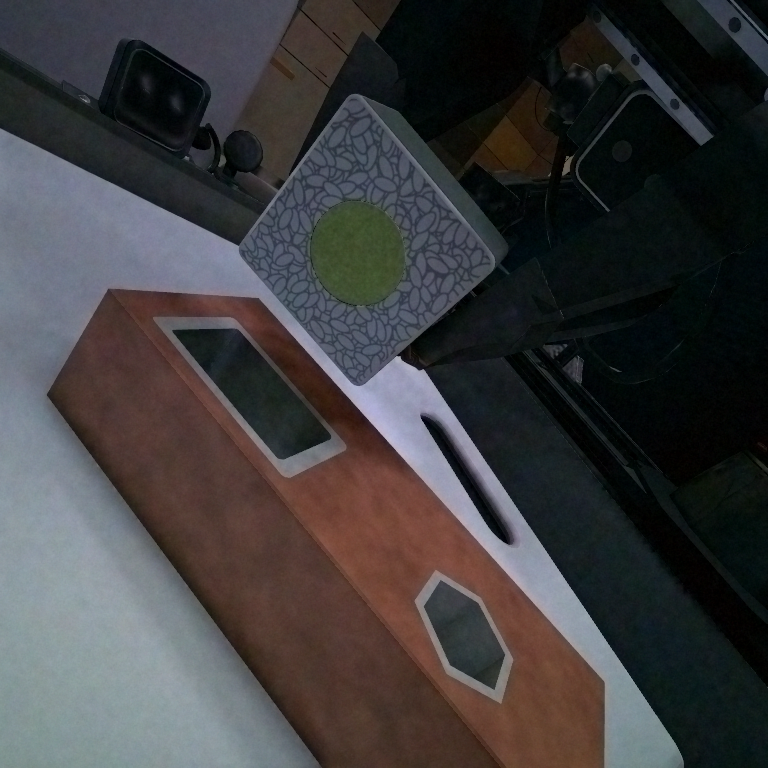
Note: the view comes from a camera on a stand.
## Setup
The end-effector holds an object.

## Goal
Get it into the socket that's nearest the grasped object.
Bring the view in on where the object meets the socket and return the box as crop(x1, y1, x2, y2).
crop(30, 120, 500, 590)
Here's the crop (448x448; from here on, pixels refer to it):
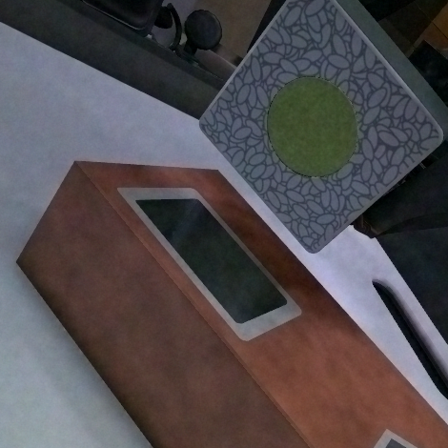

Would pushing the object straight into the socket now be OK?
Not yet. Tilt the object's rear end 5 deg left and 8 deg away from the camera, pivoting on its lower end. Turn it 13 deg clockwise, as seen from its rear end. Then slide it straight in.

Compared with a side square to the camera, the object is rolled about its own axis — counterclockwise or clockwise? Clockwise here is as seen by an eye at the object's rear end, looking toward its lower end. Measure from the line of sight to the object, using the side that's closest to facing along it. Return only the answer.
clockwise

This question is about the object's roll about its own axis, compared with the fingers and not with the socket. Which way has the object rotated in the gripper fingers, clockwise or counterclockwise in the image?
Counterclockwise

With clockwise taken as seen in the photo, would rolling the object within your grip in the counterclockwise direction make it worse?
Yes
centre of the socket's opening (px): (215, 254)
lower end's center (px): (273, 181)
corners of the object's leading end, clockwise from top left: (193, 124), (241, 115), (340, 229), (310, 258)
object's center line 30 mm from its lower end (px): (368, 85)
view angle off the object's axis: 62 deg
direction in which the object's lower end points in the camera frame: [-0.68, 0.56, 0.46]
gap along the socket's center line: 24 mm
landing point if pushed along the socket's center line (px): (216, 254)
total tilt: 10 deg
